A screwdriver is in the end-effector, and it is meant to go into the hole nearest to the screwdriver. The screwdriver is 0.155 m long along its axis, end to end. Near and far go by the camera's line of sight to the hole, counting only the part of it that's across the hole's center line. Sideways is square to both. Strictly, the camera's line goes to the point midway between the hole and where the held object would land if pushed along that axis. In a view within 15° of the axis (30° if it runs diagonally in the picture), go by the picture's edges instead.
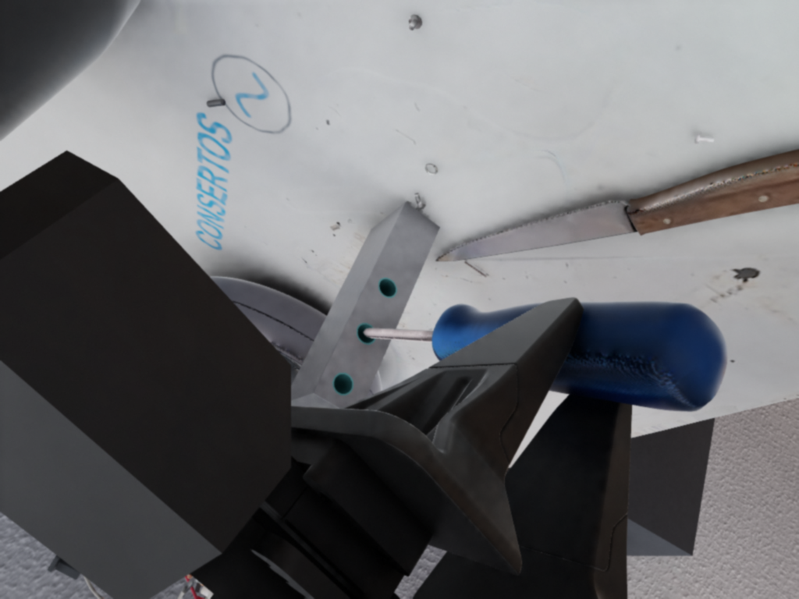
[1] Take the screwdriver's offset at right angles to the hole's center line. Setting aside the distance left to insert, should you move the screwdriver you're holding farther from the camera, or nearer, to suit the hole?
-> Farther

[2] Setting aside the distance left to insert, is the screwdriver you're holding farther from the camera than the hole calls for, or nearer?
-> Nearer

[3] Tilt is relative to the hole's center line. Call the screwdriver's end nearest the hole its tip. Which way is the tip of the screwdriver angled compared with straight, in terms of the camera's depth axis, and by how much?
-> Away from the camera, 6°

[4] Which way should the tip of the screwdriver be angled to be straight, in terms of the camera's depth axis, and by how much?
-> Toward the camera, 6°

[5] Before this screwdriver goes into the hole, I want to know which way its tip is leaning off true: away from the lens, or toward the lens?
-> Away from the lens

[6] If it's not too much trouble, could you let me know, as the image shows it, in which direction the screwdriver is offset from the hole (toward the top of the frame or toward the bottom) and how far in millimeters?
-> Toward the top of the frame, 0.9 mm

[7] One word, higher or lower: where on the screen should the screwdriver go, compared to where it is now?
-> lower

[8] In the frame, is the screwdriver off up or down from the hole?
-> up

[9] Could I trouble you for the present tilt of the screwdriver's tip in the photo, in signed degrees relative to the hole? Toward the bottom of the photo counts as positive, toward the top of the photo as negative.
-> -13°
